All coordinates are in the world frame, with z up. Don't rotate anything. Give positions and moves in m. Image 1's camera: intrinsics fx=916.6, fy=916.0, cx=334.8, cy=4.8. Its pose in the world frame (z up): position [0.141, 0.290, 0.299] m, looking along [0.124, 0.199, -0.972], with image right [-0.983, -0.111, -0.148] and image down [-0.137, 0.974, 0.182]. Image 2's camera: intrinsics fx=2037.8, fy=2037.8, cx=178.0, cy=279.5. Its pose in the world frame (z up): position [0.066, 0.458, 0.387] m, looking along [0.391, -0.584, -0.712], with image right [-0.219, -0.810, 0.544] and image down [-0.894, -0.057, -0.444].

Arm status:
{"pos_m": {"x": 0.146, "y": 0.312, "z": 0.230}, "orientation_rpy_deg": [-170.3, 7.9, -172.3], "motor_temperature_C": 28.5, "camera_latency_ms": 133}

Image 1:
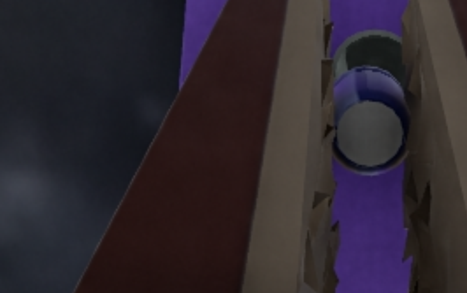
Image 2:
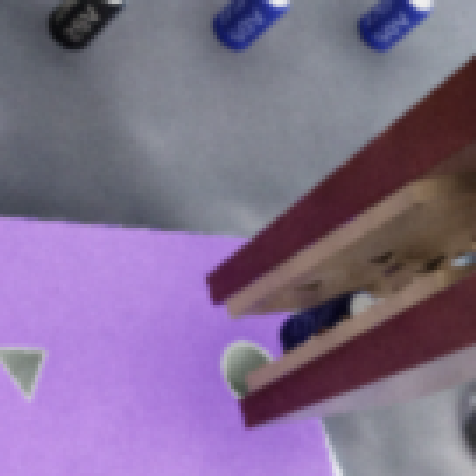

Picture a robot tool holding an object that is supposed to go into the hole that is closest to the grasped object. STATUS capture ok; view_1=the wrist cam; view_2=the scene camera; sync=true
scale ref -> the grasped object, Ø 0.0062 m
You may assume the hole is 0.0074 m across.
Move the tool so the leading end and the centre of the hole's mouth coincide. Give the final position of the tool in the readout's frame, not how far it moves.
{"x": 0.146, "y": 0.312, "z": 0.221}

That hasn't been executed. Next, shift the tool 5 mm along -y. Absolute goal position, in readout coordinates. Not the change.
{"x": 0.146, "y": 0.307, "z": 0.230}

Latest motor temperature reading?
28.5 C
